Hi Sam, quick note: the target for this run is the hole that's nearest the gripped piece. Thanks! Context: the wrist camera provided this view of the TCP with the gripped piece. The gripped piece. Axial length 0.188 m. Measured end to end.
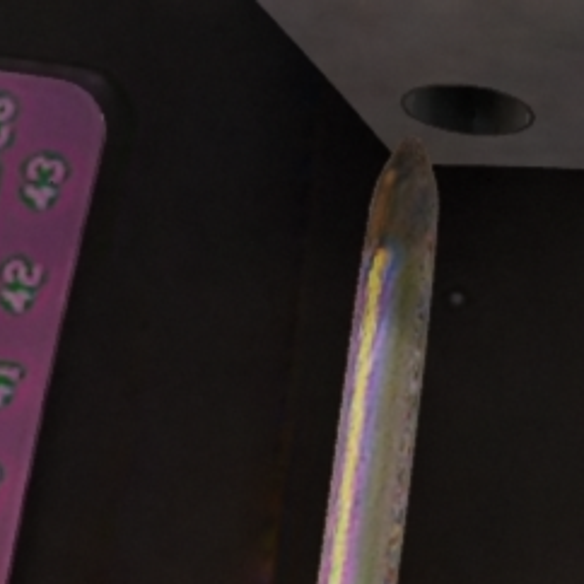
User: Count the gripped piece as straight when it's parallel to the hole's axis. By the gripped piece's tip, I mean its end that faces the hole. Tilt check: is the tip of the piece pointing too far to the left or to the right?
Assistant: right
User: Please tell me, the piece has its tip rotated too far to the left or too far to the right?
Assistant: Too far to the right.
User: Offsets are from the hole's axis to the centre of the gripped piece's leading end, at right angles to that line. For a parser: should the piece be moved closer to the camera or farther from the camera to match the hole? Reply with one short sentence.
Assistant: It should be moved farther from the camera.
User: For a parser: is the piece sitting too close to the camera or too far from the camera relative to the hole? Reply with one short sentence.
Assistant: It is too close to the camera.
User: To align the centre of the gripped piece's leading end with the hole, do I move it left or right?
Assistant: right
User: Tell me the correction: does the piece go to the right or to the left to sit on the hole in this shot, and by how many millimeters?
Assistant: To the right, 3.0 millimeters
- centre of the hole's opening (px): (467, 110)
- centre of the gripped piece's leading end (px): (413, 136)
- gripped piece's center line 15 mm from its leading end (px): (380, 374)
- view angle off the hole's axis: 65 deg
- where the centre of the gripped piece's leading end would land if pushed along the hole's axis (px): (420, 67)
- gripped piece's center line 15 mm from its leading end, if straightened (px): (387, 373)
